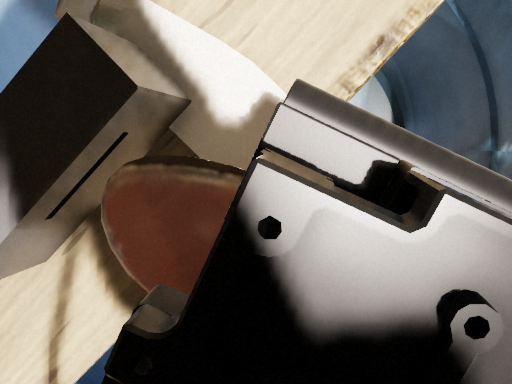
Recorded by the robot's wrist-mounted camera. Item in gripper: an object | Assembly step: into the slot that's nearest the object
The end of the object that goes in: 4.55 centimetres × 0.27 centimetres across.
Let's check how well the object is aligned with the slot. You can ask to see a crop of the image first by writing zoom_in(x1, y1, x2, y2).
zoom_in(0, 0, 310, 310)
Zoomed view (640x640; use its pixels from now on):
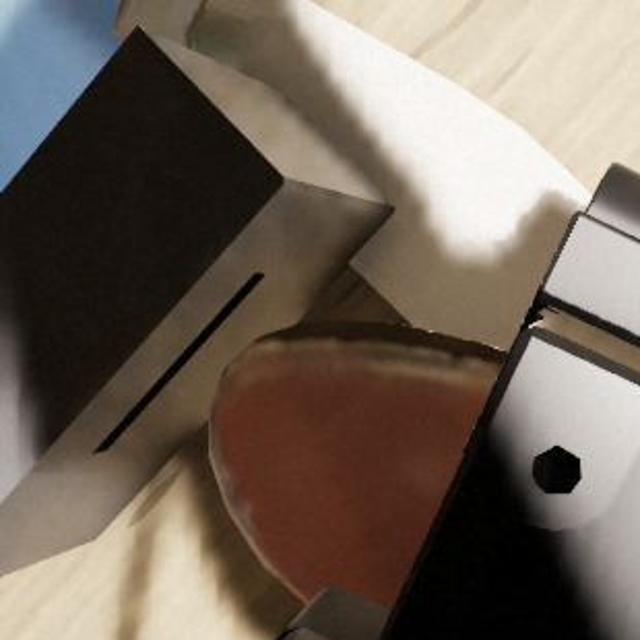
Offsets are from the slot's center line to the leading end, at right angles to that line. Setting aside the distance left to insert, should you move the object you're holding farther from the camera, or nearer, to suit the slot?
Farther
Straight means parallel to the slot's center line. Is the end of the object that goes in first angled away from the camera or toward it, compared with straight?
away
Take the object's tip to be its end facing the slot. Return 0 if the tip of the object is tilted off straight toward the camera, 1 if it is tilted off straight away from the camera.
1
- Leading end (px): [220, 383]
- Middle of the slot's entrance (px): [177, 365]
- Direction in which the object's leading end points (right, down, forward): [-0.87, -0.49, 0.13]
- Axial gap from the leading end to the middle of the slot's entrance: 15.1 mm
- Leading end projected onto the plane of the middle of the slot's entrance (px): [156, 315]
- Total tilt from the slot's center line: 17 degrees
